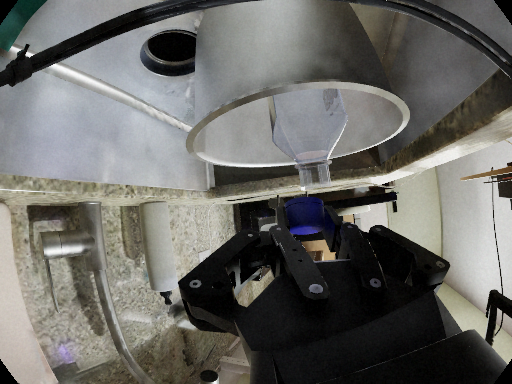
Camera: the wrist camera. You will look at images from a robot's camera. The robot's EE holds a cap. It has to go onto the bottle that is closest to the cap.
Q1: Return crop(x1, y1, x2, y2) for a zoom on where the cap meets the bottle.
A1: crop(220, 120, 340, 240)
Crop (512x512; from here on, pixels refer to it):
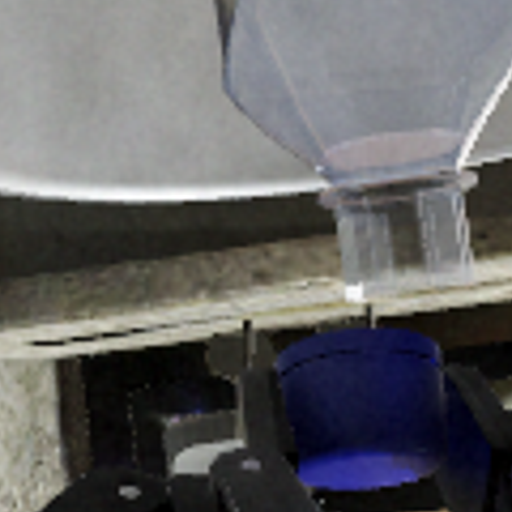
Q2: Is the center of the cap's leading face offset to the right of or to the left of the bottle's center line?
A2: left
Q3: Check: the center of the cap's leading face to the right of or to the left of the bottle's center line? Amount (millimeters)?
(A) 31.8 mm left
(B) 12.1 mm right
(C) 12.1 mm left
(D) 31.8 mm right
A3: C
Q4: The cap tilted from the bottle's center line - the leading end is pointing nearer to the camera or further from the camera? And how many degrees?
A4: further, 21°
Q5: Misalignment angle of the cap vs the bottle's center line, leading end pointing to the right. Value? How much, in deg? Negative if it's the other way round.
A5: +1
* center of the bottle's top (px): (412, 293)
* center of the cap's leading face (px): (357, 360)
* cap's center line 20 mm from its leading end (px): (365, 462)
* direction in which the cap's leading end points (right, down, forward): [0.01, -0.91, 0.42]
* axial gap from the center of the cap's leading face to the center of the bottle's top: 11.6 mm
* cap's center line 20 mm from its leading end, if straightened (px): (368, 465)
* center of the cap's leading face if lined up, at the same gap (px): (419, 352)
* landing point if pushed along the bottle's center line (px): (350, 299)
